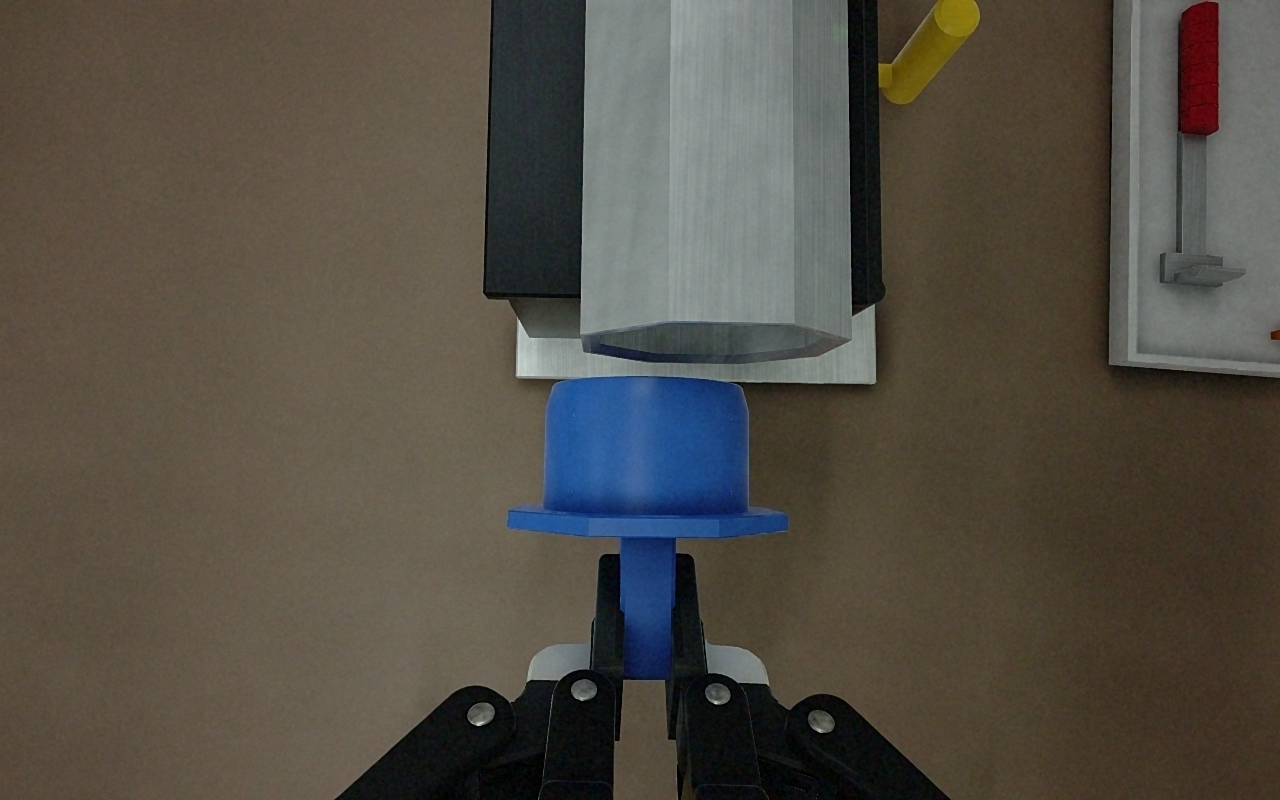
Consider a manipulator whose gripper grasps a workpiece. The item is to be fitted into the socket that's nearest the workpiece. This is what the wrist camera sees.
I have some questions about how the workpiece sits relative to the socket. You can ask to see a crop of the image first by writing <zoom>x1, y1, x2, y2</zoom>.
<zoom>320, 190, 930, 800</zoom>
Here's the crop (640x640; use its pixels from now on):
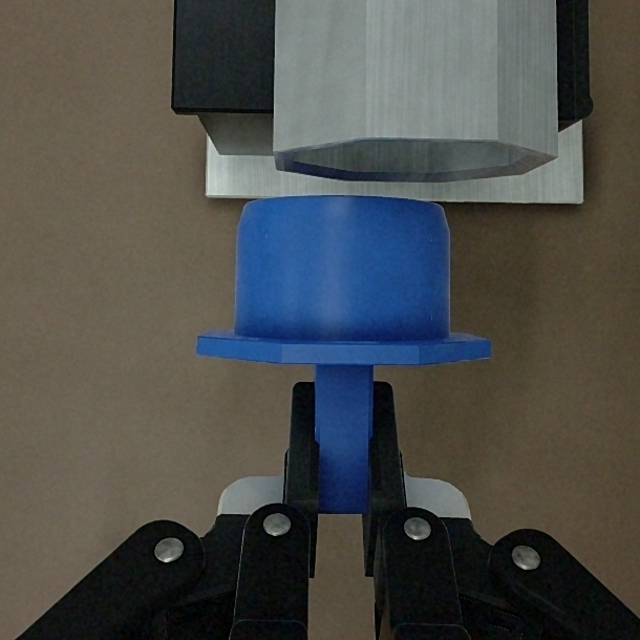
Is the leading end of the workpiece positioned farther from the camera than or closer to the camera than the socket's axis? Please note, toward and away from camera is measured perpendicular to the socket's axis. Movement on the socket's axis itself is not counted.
farther
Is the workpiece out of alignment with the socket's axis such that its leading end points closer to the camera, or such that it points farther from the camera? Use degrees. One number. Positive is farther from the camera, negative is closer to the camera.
1
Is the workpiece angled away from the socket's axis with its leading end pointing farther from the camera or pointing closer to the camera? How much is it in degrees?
1° farther
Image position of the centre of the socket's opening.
(408, 164)
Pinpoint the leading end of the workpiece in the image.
(343, 207)
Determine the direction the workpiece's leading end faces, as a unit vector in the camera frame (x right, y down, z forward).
[0.01, -1.00, 0.09]
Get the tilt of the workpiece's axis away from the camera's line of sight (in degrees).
84
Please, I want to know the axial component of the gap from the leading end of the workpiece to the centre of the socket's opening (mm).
8.4
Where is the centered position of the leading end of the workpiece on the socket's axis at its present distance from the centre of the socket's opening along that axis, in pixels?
(408, 203)
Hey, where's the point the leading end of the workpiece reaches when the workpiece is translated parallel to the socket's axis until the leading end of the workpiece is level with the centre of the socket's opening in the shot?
(344, 171)
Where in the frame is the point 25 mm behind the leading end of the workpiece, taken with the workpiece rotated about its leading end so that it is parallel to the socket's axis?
(342, 316)
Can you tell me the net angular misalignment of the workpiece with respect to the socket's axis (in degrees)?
1
